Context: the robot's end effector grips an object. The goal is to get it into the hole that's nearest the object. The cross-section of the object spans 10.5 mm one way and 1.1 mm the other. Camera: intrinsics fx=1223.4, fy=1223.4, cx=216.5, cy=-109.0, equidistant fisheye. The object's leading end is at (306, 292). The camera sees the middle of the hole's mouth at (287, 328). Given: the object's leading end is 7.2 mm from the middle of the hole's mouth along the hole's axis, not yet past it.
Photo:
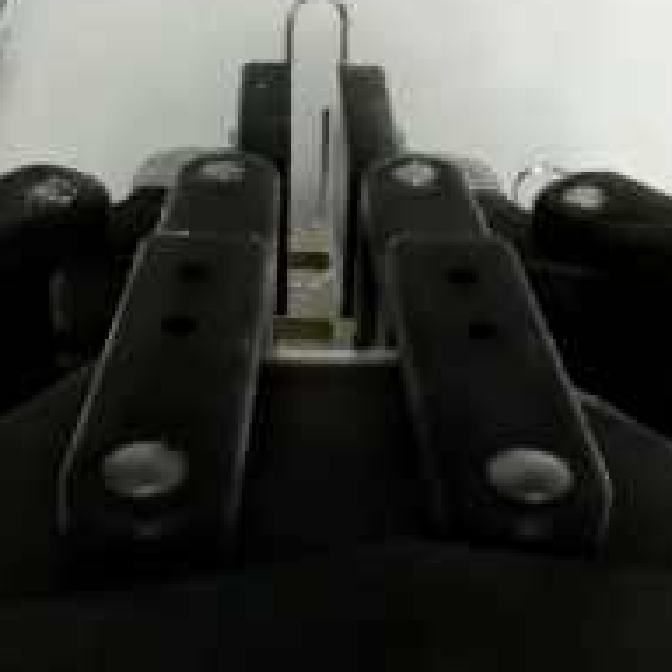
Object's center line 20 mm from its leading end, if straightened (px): (318, 185)
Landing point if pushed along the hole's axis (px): (302, 327)
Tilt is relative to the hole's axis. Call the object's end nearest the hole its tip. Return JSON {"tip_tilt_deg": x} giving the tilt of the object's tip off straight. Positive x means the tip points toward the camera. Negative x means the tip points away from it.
{"tip_tilt_deg": 6.4}
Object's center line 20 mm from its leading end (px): (309, 177)
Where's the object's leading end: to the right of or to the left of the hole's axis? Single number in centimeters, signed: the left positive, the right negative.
-0.22
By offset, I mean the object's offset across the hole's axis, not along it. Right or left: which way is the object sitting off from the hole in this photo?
right
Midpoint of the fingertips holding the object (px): (311, 121)
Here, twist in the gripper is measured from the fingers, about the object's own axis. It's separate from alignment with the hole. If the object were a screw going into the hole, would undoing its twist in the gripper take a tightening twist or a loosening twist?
It would take a tightening twist of 11.0 degrees.
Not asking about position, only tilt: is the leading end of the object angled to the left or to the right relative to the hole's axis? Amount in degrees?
4.1 degrees right
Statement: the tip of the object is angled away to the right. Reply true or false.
true
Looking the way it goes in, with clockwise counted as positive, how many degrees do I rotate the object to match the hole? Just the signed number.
+10.3
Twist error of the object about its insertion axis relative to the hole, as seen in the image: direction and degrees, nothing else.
counterclockwise 10.3°
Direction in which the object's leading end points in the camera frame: [0.00, 0.98, 0.21]
